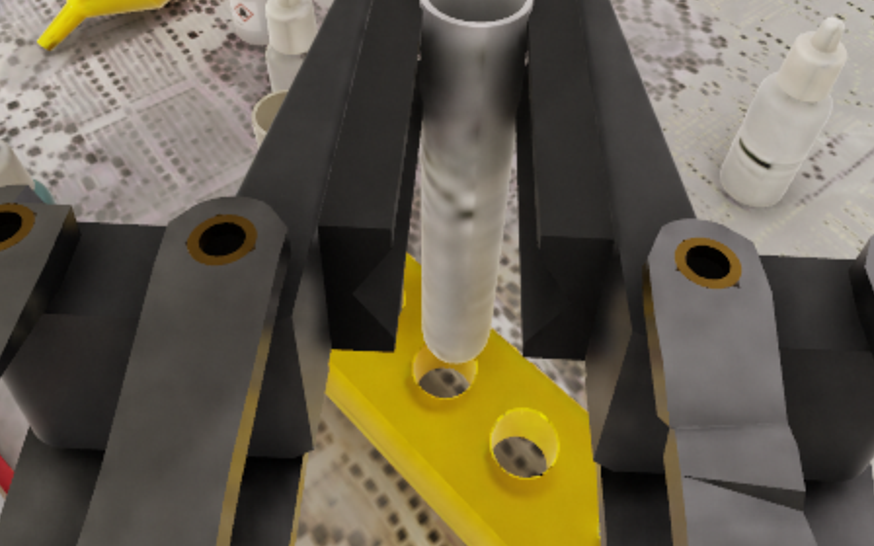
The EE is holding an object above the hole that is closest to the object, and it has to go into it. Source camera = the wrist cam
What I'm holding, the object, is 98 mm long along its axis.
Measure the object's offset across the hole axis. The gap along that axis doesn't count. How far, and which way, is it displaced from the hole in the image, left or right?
2.1 mm right
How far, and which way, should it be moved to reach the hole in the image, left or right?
2.1 mm left
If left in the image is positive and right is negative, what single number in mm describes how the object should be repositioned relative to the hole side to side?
+2.1 mm
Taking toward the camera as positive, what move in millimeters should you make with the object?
-2.5 mm
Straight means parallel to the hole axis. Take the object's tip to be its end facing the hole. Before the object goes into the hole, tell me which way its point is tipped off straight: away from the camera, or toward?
Toward
